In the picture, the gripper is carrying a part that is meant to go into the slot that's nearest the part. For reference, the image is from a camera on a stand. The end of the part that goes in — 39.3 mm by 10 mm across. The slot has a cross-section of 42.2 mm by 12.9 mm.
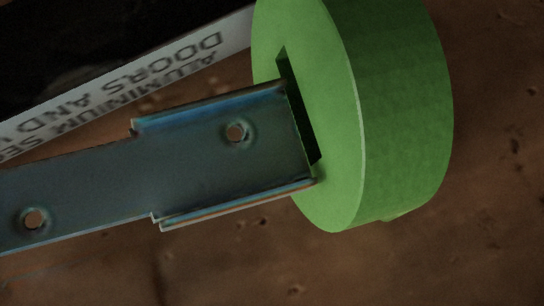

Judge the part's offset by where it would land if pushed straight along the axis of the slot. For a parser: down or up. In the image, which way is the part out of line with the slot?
down
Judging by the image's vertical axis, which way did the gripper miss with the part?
Down
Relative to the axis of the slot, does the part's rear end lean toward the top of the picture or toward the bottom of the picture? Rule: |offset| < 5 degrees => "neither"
neither
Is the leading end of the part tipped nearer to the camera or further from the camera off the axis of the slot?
nearer
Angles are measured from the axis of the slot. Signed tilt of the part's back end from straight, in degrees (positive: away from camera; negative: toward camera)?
+4°
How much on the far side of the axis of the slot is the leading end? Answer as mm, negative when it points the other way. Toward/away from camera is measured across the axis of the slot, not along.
-3.0
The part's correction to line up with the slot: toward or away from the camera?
Away
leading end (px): [300, 131]
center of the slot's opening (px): [297, 106]
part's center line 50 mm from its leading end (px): [160, 169]
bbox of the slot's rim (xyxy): [274, 44, 322, 166]
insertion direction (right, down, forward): [0.92, -0.23, 0.31]
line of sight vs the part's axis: 73 degrees
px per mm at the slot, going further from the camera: 1.0
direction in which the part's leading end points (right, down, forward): [0.94, -0.26, 0.24]
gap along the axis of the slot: 2.2 mm
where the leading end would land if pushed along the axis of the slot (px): [306, 130]
